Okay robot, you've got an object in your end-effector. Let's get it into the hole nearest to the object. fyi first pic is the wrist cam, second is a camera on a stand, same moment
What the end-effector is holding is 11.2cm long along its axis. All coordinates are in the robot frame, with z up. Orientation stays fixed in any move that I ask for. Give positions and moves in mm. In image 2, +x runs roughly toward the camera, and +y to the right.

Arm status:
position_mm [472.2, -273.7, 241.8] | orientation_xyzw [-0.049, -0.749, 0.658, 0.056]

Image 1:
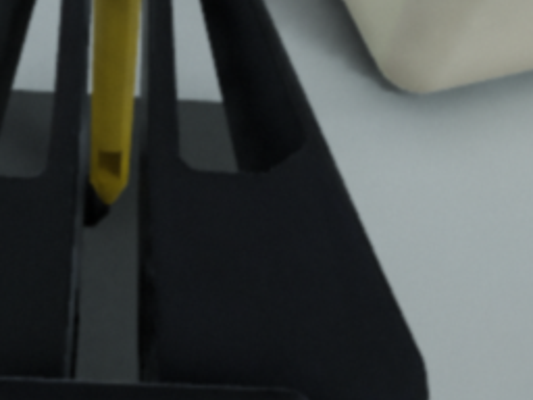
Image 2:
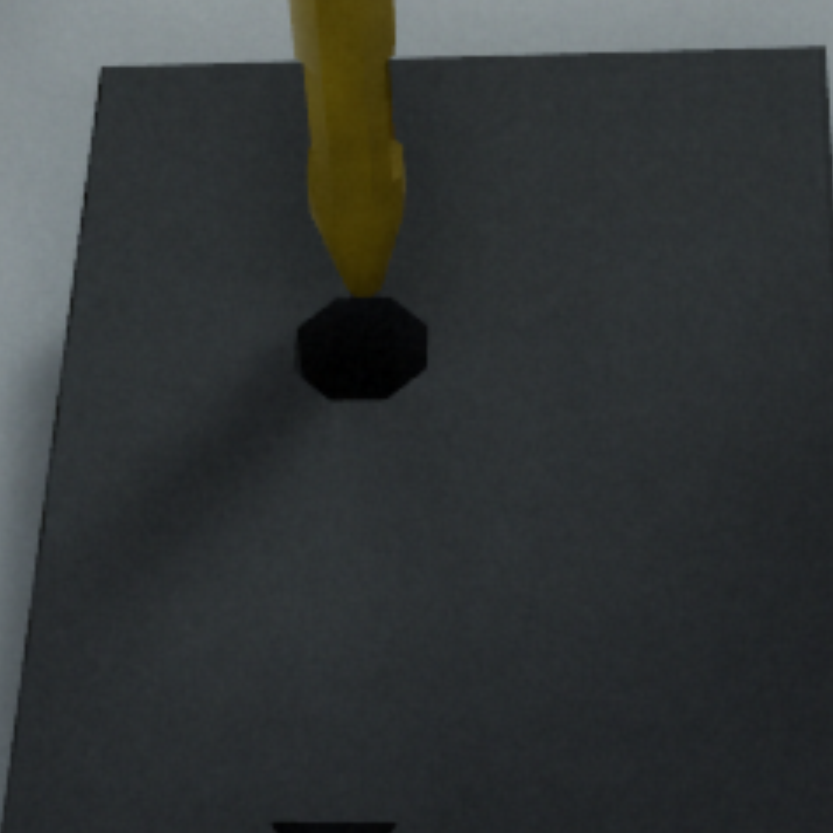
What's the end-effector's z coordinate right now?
241.8 mm
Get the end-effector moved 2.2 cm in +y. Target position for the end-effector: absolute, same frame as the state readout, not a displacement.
[472.2, -251.7, 241.8]
